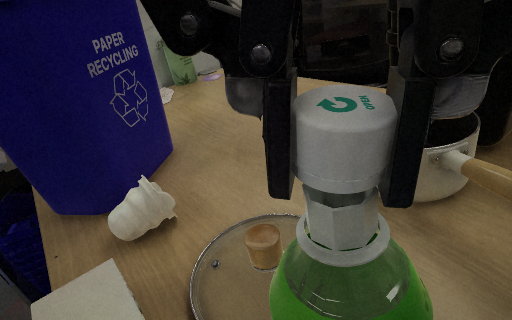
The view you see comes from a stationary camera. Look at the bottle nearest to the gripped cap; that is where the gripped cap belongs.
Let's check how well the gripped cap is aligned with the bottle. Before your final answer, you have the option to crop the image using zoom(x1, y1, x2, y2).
zoom(250, 50, 430, 230)
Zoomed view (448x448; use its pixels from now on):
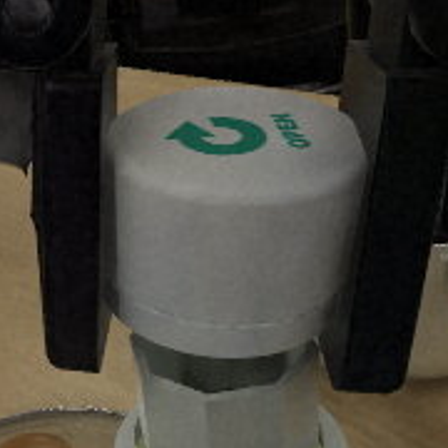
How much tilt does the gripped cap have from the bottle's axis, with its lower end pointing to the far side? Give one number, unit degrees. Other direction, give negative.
4
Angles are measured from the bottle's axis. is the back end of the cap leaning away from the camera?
no
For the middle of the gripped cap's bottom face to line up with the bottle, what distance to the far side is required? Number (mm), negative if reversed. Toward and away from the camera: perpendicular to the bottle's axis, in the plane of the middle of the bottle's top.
0
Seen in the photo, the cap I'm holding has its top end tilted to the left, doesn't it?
No
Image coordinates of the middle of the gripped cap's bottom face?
[217, 282]
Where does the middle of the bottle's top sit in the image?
[219, 341]
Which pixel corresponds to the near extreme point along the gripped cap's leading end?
[220, 360]
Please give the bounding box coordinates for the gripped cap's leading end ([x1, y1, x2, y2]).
[100, 222, 341, 359]
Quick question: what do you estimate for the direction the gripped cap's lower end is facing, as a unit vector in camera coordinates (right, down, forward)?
[0.07, 0.82, 0.57]
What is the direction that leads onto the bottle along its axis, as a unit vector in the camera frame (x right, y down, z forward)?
[0.18, 0.85, 0.49]
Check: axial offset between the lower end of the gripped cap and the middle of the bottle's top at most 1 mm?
no
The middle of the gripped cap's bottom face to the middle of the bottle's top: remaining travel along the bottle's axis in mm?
9 mm
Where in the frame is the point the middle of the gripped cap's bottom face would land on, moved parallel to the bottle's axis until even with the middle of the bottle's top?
[220, 340]
